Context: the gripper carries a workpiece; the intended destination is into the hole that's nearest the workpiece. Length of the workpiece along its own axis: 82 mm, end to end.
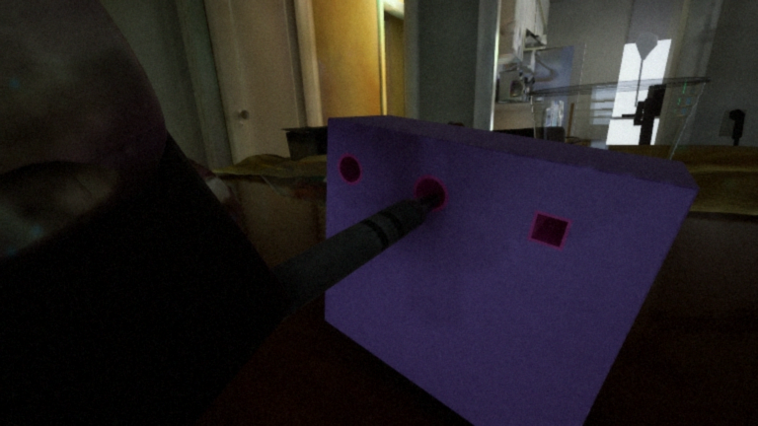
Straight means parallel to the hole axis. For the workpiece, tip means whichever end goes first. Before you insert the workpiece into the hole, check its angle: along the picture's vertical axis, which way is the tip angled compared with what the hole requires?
Up

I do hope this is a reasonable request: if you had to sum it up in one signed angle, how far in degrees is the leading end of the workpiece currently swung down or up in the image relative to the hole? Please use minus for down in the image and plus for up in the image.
+4°

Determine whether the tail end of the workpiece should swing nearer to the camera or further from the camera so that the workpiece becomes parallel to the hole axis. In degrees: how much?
nearer, 3 degrees

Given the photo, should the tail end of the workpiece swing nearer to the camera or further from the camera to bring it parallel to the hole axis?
nearer

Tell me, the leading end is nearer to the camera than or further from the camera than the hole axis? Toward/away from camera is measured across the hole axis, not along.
nearer

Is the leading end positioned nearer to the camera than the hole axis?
yes

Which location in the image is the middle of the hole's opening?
[430, 194]

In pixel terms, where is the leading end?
[436, 197]

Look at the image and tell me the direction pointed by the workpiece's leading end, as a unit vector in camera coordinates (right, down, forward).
[0.62, -0.34, 0.70]

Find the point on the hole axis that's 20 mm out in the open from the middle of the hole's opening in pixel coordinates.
[386, 212]

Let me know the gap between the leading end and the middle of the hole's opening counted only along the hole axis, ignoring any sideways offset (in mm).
1 mm

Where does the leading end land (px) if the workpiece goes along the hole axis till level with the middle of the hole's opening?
[437, 197]
